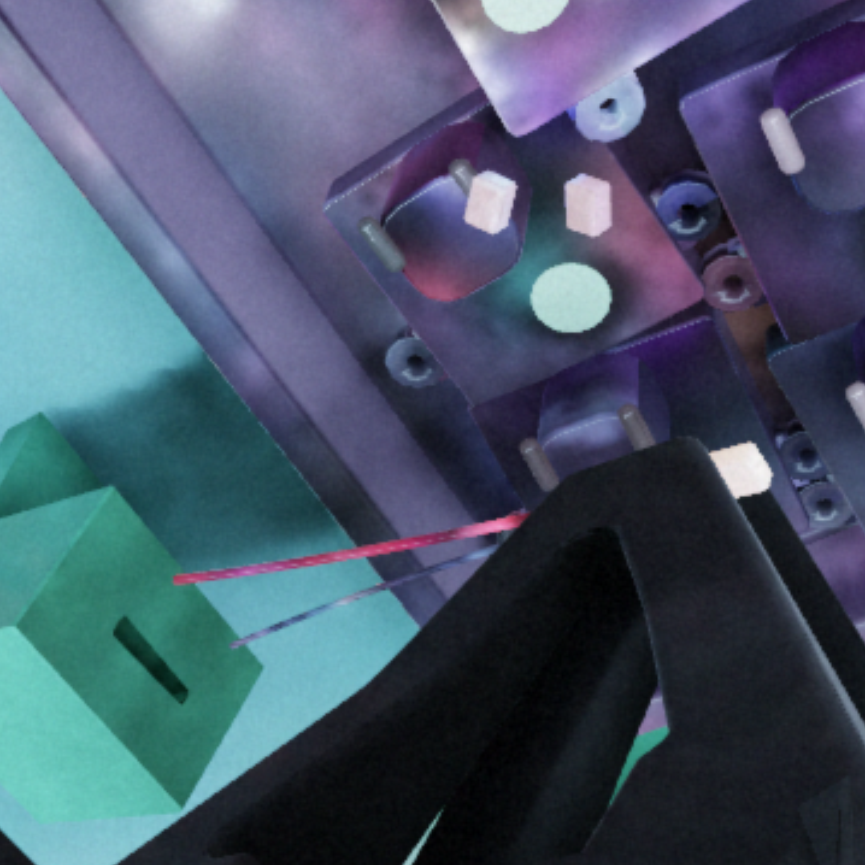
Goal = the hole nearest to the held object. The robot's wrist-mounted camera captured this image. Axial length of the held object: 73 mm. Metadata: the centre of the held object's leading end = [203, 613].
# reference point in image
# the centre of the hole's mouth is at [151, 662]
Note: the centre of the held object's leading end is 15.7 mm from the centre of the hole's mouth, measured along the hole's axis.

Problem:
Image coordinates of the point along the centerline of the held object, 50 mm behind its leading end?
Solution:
[553, 524]
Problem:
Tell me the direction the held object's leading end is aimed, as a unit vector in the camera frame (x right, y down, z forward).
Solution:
[-0.73, 0.22, 0.65]
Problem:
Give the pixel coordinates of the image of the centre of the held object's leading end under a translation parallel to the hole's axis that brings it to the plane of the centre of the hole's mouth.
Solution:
[119, 629]
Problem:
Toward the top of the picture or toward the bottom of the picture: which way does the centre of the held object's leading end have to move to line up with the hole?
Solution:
Down
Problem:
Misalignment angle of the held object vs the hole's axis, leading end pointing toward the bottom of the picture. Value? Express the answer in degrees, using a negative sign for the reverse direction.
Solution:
2
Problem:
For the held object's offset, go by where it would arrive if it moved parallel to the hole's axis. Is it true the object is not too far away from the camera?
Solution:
Yes
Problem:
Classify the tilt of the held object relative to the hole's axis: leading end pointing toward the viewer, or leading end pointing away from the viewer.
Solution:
Toward
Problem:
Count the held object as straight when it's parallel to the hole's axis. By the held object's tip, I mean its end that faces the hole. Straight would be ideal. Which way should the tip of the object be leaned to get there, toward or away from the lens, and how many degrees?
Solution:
Away from the lens, 3°
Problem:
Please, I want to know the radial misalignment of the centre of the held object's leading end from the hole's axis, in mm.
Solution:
6.6 mm
